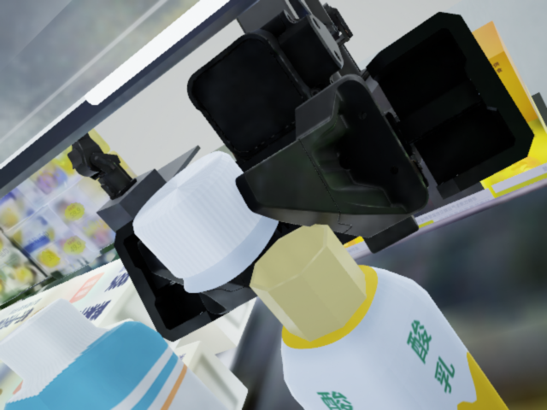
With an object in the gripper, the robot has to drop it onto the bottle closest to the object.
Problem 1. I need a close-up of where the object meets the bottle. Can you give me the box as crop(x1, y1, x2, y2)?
crop(130, 110, 410, 390)
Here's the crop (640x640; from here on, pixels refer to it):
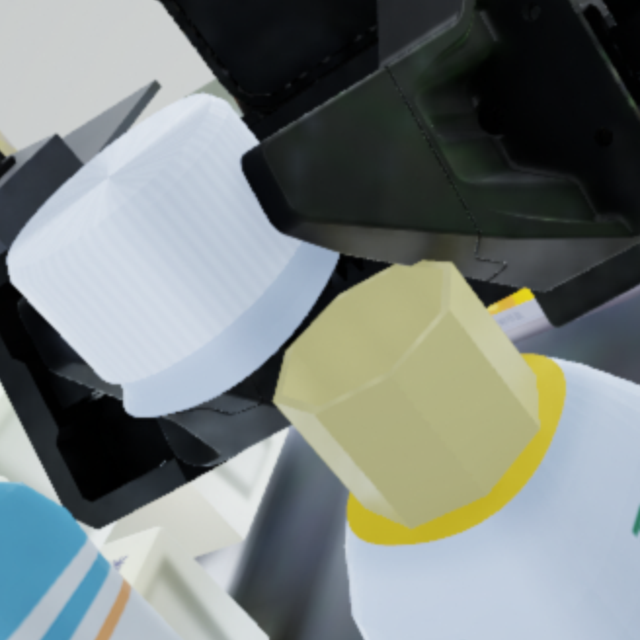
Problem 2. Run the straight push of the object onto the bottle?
Not yet. Move the object 12.7 mm right and 6.0 mm toward the camera. Then push it straight on.
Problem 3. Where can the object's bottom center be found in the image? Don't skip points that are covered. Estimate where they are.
(231, 318)
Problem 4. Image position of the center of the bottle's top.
(361, 332)
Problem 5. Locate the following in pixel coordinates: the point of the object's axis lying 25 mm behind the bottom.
(115, 185)
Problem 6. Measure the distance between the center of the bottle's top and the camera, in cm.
16.5 cm
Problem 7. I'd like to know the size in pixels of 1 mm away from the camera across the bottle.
3.1
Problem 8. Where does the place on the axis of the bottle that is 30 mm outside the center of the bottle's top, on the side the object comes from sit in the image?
(230, 169)
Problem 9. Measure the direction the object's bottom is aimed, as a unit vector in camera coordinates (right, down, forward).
[0.59, 0.73, 0.34]
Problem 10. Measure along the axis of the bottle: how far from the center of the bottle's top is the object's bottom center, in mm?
11.7 mm
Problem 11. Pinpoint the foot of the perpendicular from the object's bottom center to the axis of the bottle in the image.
(312, 271)
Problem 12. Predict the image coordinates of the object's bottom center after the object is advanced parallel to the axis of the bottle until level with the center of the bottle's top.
(281, 376)
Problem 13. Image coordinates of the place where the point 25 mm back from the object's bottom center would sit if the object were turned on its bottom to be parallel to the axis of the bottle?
(116, 183)
